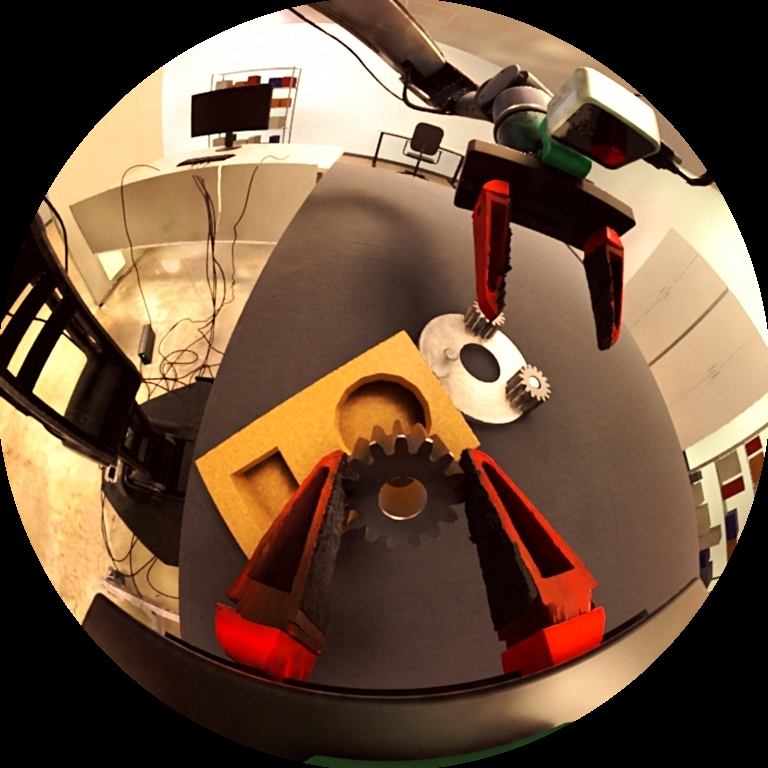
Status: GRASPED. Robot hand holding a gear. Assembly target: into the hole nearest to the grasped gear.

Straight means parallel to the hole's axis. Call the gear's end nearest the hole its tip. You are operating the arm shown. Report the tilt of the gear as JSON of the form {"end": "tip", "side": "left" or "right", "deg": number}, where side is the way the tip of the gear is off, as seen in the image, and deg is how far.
{"end": "tip", "side": "right", "deg": 2}
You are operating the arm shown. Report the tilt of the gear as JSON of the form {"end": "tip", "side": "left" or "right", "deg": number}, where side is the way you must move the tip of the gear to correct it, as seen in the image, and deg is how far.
{"end": "tip", "side": "left", "deg": 2}
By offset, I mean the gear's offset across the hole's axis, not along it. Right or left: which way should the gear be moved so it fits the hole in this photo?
left
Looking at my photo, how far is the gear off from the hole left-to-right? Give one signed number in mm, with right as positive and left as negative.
+6.4 mm
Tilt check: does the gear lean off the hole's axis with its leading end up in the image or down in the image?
up
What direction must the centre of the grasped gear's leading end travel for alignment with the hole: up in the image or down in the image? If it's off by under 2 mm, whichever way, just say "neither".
up
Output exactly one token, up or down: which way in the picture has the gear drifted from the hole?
down
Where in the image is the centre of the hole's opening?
(382, 420)
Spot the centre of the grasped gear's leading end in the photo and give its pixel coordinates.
(399, 470)
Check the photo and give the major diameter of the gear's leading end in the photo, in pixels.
103
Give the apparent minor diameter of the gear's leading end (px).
94
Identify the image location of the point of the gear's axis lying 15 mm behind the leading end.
(401, 486)
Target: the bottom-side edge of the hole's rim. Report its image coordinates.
(382, 470)
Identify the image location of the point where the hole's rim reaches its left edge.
(333, 420)
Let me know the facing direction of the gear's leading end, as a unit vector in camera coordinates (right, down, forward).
[0.01, -0.06, 1.00]
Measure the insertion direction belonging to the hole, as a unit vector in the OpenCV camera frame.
[-0.02, 0.21, 0.98]
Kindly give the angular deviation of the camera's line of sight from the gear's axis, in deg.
22
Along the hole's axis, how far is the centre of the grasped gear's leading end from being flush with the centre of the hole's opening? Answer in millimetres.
Unclear from nearly end-on: roughly 2 to 14 mm. A look from the side would settle it.
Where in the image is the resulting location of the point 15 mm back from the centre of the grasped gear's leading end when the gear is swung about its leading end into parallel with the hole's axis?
(402, 475)
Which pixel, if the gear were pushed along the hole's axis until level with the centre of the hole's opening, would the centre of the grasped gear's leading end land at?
(397, 468)
